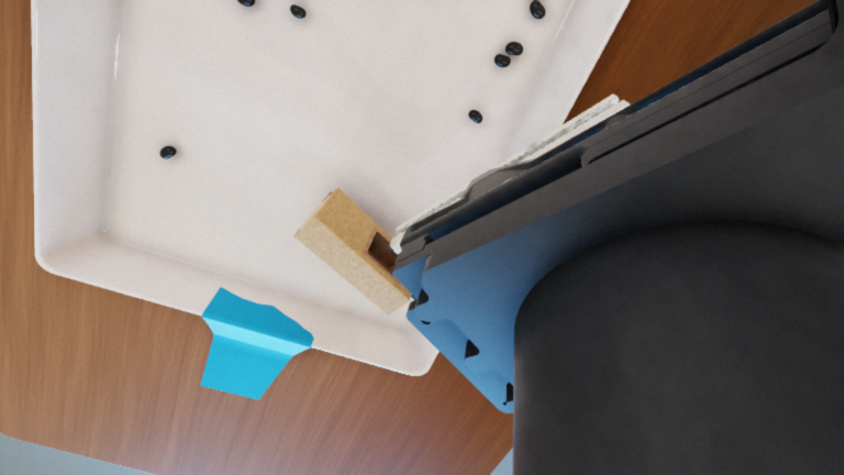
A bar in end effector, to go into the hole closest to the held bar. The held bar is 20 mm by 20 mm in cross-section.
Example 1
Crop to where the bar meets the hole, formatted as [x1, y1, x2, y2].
[360, 200, 470, 310]
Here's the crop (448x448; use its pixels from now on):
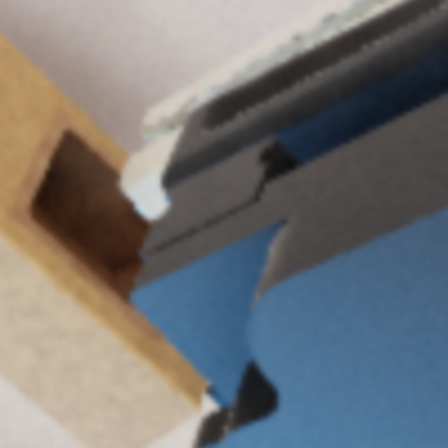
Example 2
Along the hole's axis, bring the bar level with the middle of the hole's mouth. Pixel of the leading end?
x=129, y=233
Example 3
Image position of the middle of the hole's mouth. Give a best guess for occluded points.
x=107, y=221
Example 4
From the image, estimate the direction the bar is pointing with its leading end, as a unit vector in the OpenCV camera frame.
[-0.78, 0.45, 0.44]
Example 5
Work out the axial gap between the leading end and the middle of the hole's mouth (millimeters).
10.0 mm
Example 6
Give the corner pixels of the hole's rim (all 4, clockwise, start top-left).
x=66, y=124, x=178, y=229, x=151, y=325, x=26, y=213
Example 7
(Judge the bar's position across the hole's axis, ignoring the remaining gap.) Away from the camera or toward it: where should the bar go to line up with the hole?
Toward it
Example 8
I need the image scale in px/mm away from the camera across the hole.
3.8
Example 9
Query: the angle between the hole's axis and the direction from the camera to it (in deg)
58.5°
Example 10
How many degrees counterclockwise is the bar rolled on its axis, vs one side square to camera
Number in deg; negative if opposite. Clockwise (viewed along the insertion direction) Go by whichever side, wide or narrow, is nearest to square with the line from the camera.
23.2
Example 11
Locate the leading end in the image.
x=179, y=195
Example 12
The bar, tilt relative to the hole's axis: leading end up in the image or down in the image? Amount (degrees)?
up, 6.0°
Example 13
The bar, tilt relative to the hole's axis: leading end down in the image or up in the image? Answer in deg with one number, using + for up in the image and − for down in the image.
6.0
